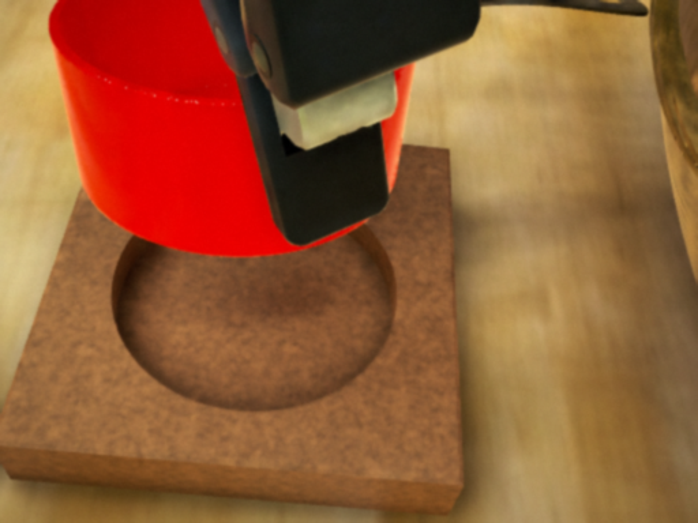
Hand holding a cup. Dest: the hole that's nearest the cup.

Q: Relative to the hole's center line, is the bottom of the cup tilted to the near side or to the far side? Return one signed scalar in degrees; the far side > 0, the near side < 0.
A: -12
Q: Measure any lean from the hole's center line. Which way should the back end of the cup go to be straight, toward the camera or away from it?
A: Toward the camera, by 12°.
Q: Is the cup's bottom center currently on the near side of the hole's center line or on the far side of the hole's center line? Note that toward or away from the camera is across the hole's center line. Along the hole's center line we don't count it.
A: far side
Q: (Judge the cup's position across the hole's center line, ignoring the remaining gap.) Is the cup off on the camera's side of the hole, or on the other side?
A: the other side
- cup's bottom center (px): (241, 163)
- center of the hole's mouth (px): (257, 284)
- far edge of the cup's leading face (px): (242, 89)
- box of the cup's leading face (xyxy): [82, 89, 393, 261]
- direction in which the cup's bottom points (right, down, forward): [-0.08, 0.76, 0.64]
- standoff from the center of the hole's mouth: 37.6 mm
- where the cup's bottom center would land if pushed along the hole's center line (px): (242, 263)
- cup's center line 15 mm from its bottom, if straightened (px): (241, 113)
